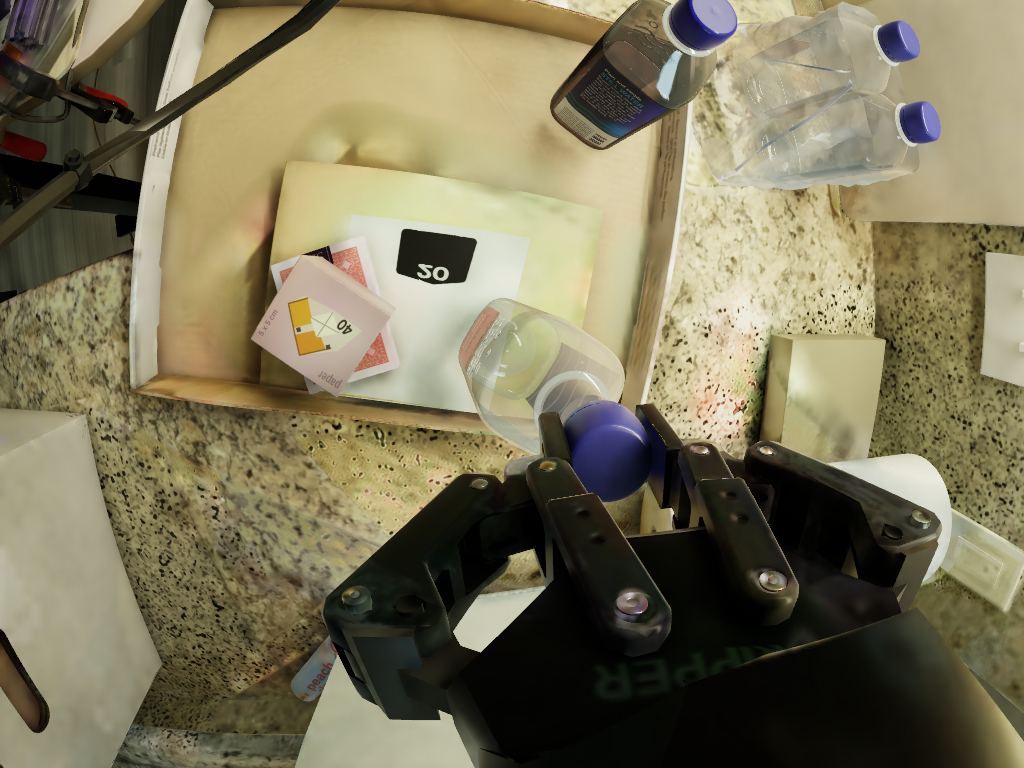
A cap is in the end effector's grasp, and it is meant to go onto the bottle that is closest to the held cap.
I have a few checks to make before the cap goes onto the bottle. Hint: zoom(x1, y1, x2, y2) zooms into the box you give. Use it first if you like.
zoom(540, 380, 680, 520)
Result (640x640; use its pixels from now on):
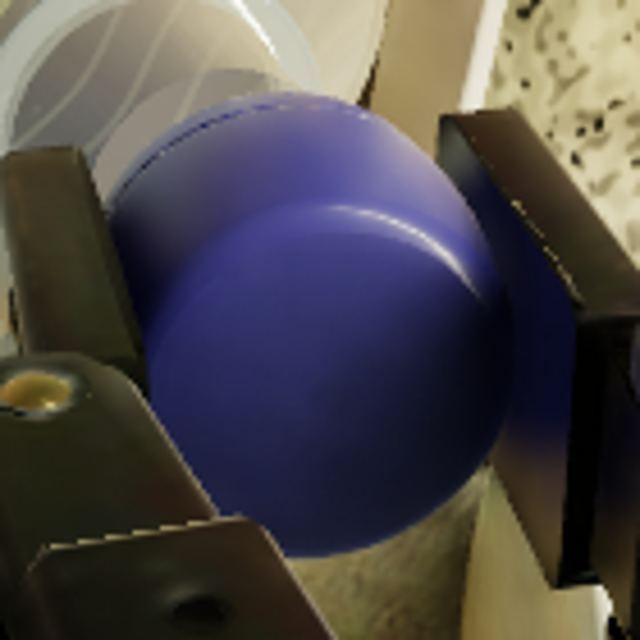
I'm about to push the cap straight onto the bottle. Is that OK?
No. Tilt the cap's tail end 10 deg right and 5 deg up in the image, pivoting on its leading end. Shift the cap 1.4 mm up in the image. Then slide it straight on.
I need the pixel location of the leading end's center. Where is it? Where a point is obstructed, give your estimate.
(269, 261)
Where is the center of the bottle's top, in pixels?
(219, 205)
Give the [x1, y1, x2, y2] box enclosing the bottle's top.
[86, 70, 348, 336]
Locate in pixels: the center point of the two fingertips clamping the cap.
(263, 239)
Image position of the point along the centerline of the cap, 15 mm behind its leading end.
(305, 351)
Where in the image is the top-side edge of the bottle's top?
(226, 68)
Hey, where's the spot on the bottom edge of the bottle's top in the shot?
(212, 337)
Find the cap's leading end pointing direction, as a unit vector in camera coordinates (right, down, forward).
[-0.01, -0.33, 0.95]
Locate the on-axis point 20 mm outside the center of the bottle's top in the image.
(309, 292)
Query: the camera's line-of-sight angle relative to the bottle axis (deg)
27
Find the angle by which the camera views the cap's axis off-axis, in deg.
28
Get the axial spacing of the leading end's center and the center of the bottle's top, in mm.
9.8
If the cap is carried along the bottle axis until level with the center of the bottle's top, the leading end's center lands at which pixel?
(227, 221)
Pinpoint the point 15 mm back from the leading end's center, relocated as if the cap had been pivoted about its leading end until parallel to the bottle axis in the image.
(341, 333)
